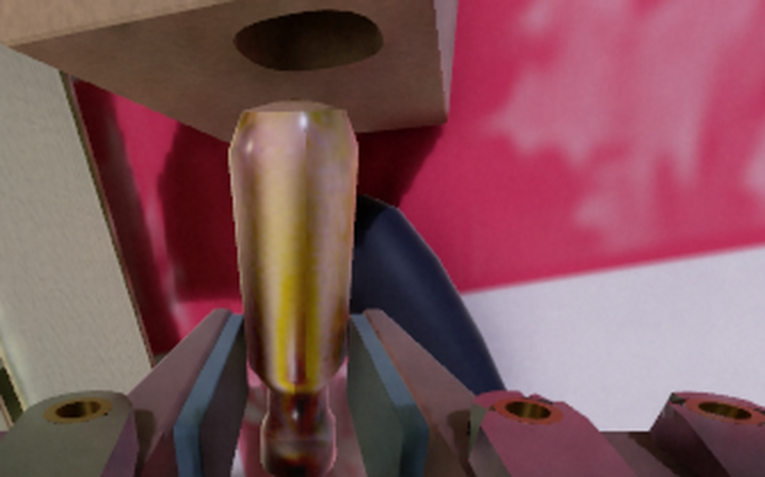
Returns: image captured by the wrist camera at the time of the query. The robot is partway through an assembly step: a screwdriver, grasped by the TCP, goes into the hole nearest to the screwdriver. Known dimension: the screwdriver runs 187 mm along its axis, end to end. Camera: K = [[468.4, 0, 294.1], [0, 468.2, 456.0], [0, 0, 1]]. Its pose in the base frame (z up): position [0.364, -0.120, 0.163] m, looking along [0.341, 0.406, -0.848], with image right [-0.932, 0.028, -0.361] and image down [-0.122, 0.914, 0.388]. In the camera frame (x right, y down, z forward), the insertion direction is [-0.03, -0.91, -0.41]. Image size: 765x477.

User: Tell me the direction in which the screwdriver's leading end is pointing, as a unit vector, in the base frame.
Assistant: [-0.09, -0.97, 0.21]
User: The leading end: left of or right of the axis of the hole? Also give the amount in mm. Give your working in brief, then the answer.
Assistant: Leading end at (293, 97), hole at (309, 45)
Gap along the axis ≈ 6.5 mm
Pushed straight in, it lands at (292, 49)
Its miss has a component of 17.2 px left
Scale that way ≈ 6.01 px/mm
Offset = 17.2 / 6.01 = 2.9 mm
Answer: left, 2.9 mm
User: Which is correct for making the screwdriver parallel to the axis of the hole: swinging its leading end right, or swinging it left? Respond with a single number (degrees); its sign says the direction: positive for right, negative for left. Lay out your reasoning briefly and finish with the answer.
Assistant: Leading end at (293, 97)
50 mm back along its center line: (297, 361)
If it were straight, that would be at (300, 379)
The difference has a component of 2.9 px left
At about 4.39 px/mm, that's 2.9 / 4.39 = 0.7 mm
Its rear end leans asin(0.7 / 50) = 1° that way, so its leading end points right
Answer: -1
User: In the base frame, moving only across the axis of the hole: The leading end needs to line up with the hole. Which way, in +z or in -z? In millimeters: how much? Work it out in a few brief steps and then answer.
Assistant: Move right ≈ 2.9 mm, along [-0.94, 0.00, -0.34]
Move away from the camera ≈ -1.6 mm, along [0.34, 0.00, -0.94]
z: 2.9 × -0.34 + -1.6 × -0.94 = 0.5 mm
Answer: +z, 0.5 mm
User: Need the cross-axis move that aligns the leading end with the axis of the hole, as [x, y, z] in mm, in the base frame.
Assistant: [-3.2, 0.0, 0.5]
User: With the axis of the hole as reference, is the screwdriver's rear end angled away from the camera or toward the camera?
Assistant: away
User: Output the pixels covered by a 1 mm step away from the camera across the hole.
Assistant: 2.4
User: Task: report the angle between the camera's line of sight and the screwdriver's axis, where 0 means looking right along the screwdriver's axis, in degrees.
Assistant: 90°
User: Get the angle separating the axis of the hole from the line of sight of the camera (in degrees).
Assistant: 73°
